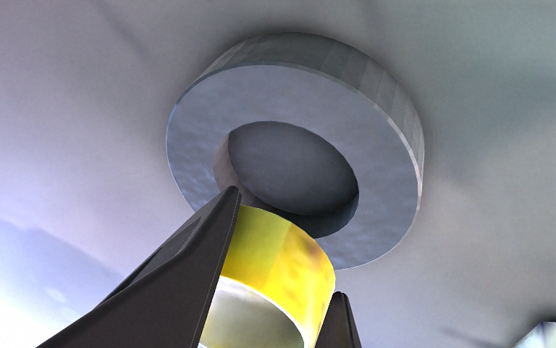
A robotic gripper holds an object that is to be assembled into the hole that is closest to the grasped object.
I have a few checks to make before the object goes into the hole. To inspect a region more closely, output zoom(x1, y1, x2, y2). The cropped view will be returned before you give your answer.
zoom(80, 28, 400, 348)
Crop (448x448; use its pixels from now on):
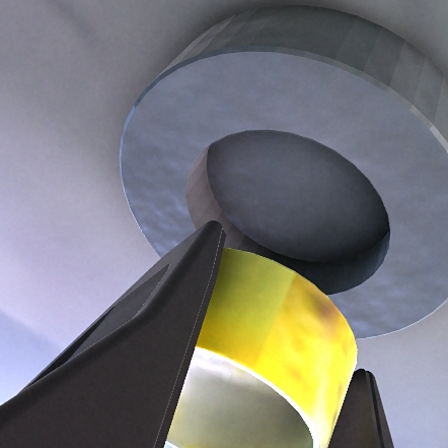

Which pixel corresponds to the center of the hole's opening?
(283, 221)

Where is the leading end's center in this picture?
(250, 324)

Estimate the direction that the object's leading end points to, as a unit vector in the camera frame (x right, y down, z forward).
[0.32, -0.63, 0.71]

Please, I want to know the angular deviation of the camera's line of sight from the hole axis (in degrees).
45 degrees

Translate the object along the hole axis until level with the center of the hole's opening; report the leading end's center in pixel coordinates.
(286, 242)

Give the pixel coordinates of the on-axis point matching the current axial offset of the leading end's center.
(245, 302)

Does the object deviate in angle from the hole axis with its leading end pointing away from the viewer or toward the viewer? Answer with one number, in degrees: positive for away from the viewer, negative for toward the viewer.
-1

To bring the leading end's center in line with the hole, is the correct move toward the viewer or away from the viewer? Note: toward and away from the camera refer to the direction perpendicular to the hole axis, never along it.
toward
